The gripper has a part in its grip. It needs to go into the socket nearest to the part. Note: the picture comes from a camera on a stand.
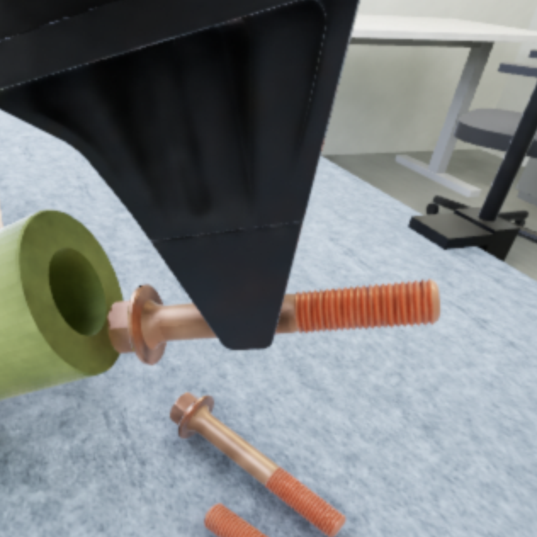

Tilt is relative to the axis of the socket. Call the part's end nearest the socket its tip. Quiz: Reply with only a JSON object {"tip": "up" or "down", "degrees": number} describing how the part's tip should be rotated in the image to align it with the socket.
{"tip": "down", "degrees": 11}

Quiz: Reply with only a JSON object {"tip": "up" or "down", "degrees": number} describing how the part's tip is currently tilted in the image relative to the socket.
{"tip": "up", "degrees": 11}

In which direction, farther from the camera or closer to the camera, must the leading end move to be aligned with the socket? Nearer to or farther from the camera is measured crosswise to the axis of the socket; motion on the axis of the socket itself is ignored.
closer

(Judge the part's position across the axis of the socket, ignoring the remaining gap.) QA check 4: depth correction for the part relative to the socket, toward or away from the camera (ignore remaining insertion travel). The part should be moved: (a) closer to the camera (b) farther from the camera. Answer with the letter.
a

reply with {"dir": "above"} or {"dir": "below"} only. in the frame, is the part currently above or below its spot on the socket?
{"dir": "below"}

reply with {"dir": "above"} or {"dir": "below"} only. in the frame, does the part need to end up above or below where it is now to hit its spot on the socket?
{"dir": "above"}

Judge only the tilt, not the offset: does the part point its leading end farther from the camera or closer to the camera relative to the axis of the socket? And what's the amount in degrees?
0°
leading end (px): (119, 327)
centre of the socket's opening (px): (79, 291)
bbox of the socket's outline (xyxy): [48, 247, 106, 335]
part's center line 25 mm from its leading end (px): (210, 319)
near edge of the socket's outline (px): (52, 298)
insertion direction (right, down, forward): [-0.86, 0.24, 0.45]
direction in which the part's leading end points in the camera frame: [-0.91, 0.06, 0.42]
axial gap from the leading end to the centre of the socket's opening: 0.41 cm
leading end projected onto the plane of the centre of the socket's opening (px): (106, 331)
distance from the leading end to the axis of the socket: 1.35 cm
